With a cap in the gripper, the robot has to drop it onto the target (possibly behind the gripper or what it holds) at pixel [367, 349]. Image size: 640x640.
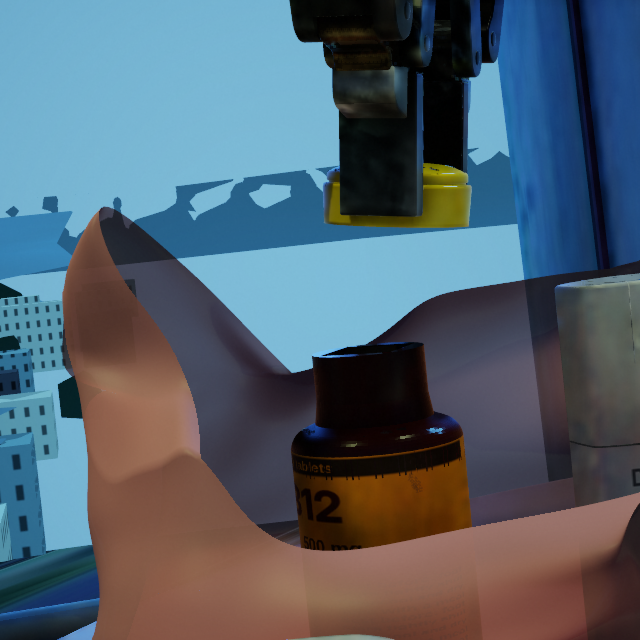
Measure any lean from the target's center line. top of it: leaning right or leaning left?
right
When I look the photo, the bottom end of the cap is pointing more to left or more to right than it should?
left
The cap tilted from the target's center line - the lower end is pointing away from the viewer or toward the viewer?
Away
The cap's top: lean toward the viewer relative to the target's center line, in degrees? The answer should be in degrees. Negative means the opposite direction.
+2
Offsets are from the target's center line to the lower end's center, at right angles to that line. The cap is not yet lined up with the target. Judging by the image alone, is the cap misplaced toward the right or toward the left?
Toward the right
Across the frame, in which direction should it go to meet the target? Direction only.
left
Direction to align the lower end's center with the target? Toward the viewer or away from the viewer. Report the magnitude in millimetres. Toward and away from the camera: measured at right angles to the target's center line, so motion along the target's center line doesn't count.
Can't tell exactly from this view: somewhere between 5.0 mm toward and 8.0 mm away. I'd look again from closer, or from another side.
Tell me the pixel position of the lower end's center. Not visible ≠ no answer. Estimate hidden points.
(396, 224)
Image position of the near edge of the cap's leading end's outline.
(397, 227)
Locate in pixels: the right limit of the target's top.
(424, 343)
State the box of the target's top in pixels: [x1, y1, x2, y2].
[311, 341, 423, 357]
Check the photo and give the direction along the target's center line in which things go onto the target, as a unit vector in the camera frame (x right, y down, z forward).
[0.10, 0.99, 0.07]
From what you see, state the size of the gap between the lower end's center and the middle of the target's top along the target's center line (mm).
34.2 mm
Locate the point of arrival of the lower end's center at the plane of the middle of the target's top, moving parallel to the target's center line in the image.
(408, 346)
